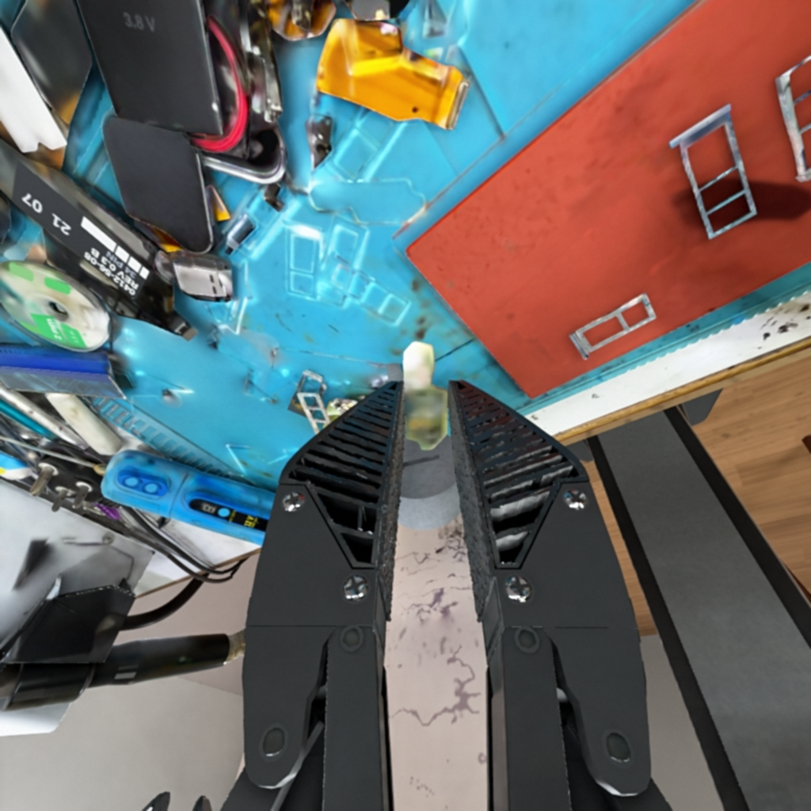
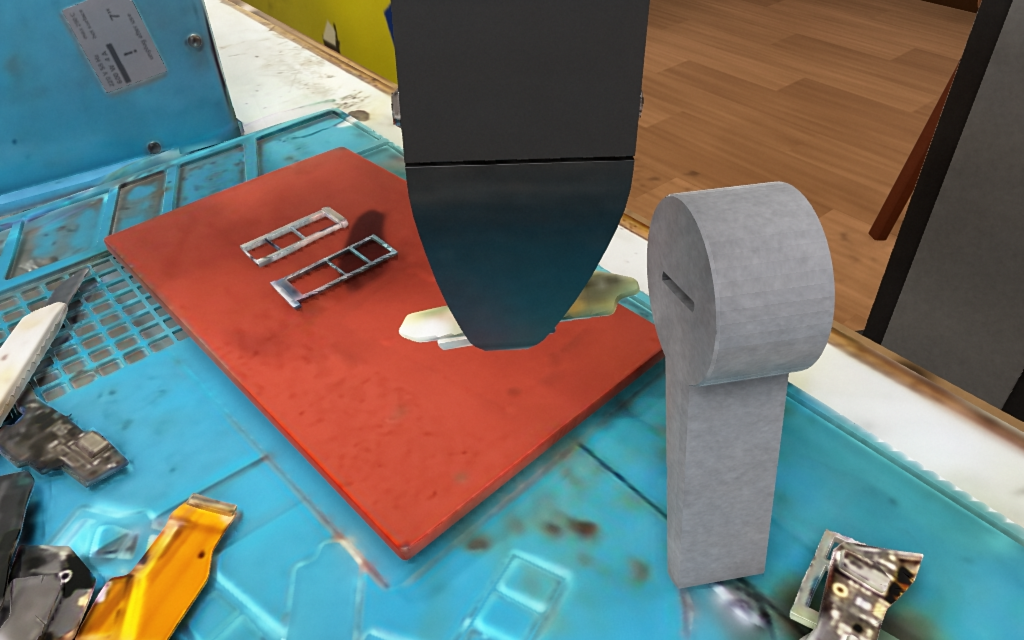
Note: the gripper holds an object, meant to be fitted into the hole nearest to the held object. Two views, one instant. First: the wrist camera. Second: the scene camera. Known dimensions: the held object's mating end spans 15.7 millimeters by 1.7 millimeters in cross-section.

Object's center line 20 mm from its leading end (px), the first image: (422, 407)
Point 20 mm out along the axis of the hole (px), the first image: (413, 424)
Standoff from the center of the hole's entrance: 6.0 mm
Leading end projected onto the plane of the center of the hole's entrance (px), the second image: (669, 279)
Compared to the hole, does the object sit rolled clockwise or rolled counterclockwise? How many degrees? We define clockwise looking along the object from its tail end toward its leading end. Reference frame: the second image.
8° clockwise
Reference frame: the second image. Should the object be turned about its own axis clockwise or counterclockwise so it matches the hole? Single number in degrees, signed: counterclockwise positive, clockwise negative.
8
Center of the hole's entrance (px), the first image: (419, 460)
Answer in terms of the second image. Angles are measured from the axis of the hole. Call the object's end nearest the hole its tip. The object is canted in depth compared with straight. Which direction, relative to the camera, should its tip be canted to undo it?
Away from the camera
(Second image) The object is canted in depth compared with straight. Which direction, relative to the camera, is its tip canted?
Toward the camera
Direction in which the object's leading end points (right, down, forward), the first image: [0.15, 0.80, 0.58]
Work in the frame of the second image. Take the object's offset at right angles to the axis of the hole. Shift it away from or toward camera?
Toward
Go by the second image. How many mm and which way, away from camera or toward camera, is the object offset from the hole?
3.7 mm away from the camera.
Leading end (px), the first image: (429, 449)
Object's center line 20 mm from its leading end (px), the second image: (535, 307)
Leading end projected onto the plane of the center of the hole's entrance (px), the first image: (430, 459)
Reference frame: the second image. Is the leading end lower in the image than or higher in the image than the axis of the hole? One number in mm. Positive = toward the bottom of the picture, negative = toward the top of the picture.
-2.4
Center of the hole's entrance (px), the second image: (677, 291)
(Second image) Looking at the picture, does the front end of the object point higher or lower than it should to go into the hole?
higher
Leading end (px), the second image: (638, 283)
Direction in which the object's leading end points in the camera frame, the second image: [0.97, -0.22, 0.08]
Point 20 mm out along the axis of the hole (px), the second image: (571, 305)
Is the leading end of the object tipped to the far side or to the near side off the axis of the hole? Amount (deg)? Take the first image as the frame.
6° to the near side
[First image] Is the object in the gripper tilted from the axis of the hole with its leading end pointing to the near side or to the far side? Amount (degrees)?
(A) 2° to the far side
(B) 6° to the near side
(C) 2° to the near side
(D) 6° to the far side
B
